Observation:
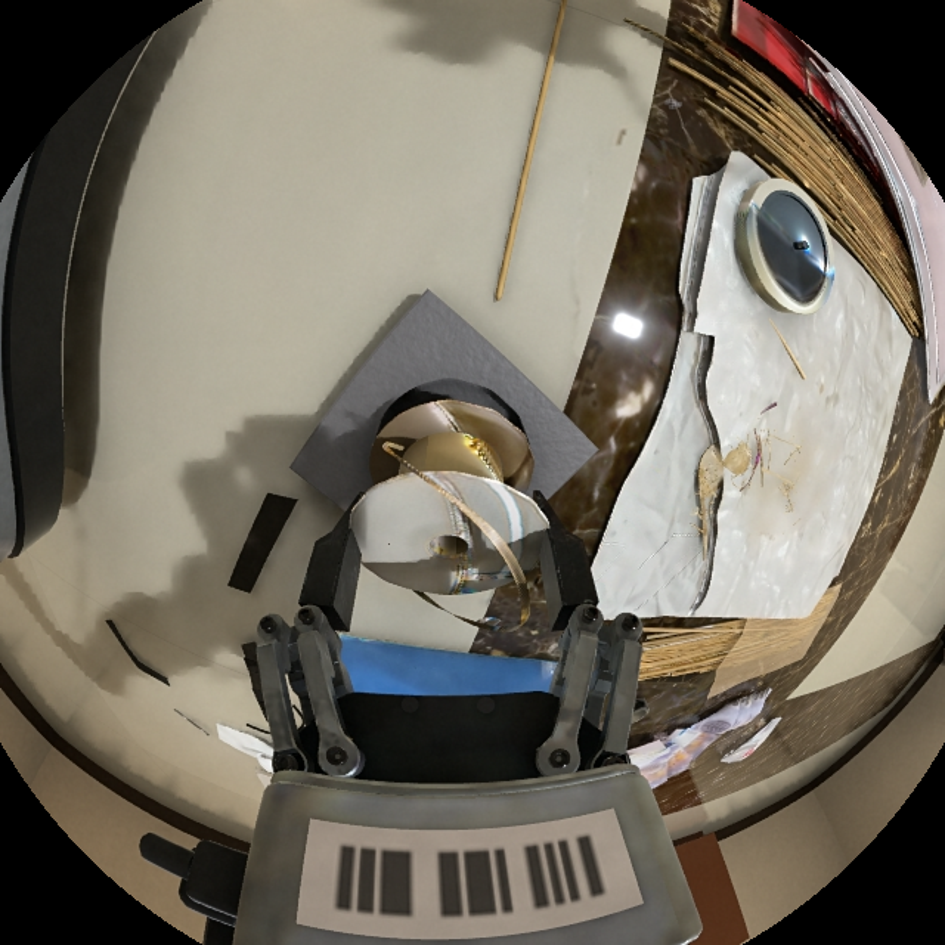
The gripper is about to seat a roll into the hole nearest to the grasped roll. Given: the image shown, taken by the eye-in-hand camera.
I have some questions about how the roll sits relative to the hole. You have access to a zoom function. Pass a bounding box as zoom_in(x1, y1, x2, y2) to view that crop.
zoom_in(300, 270, 670, 640)
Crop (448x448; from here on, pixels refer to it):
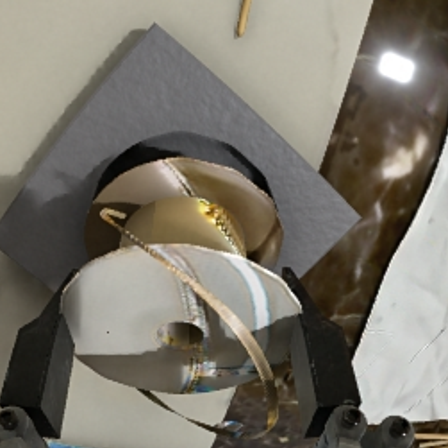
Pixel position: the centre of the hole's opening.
(182, 229)
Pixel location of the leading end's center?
(183, 243)
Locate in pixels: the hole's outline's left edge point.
(86, 225)
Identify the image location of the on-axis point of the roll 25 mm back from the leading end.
(182, 293)
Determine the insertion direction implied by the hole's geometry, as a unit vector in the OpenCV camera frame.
[-0.04, -0.38, 0.92]
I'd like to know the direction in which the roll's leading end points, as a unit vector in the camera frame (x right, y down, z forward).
[-0.02, -0.68, 0.74]
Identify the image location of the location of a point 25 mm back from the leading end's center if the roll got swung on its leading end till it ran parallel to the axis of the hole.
(182, 272)
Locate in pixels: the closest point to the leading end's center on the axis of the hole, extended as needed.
(181, 242)
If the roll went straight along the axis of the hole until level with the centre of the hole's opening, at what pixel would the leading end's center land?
(184, 230)
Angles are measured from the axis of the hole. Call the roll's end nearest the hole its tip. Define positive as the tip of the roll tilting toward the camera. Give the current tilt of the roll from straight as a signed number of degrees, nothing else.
20
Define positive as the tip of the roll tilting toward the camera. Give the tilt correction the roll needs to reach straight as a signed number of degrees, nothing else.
-20
